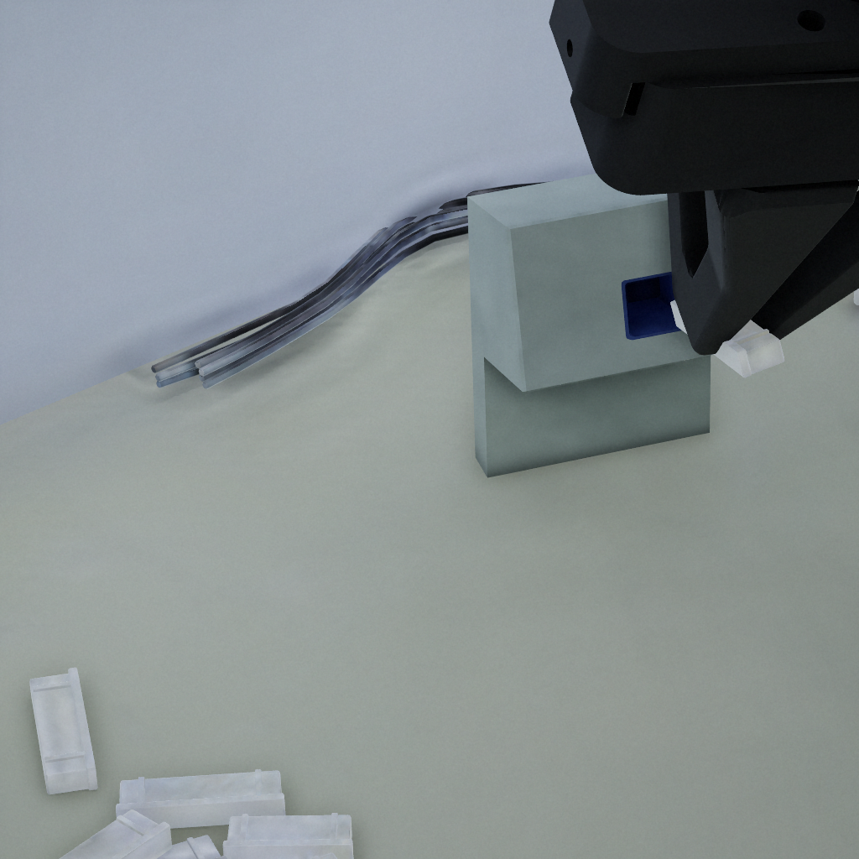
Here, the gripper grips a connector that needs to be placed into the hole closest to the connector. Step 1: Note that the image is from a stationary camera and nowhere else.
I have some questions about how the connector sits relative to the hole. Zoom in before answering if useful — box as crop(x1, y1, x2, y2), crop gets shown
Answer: crop(540, 220, 760, 440)
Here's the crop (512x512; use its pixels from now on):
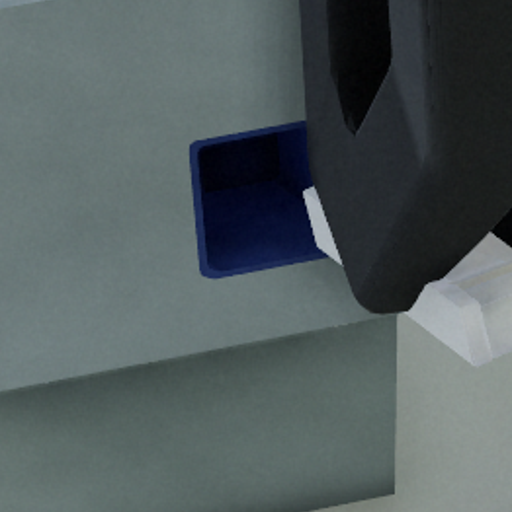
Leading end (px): (356, 201)
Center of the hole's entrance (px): (283, 195)
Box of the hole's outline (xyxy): [196, 116, 368, 274]
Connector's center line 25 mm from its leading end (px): (484, 296)
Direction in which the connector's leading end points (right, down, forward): [-0.28, -0.30, 0.91]
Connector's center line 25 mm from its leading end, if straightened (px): (484, 293)
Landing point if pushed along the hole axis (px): (322, 176)

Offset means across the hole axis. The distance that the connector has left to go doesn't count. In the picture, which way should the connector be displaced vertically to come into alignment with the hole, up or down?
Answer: Down

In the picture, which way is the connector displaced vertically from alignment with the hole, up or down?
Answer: Up

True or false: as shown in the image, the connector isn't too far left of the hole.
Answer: True

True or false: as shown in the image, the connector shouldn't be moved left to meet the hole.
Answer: False

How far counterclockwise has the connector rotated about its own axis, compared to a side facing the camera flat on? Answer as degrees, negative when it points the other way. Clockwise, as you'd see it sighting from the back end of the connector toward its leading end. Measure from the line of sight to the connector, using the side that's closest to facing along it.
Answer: -36

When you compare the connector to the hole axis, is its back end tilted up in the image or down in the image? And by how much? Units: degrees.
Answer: 0°

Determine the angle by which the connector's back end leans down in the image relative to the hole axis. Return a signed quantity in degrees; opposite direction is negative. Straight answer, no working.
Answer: 0

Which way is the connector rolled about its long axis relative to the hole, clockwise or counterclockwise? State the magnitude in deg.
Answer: Counterclockwise, 10°

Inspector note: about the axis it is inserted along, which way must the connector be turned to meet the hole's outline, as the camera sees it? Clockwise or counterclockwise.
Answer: clockwise

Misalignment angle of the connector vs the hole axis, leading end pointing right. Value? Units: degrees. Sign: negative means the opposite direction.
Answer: 0

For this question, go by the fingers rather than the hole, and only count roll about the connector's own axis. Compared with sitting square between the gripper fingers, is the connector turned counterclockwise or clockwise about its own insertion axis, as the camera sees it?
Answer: Counterclockwise
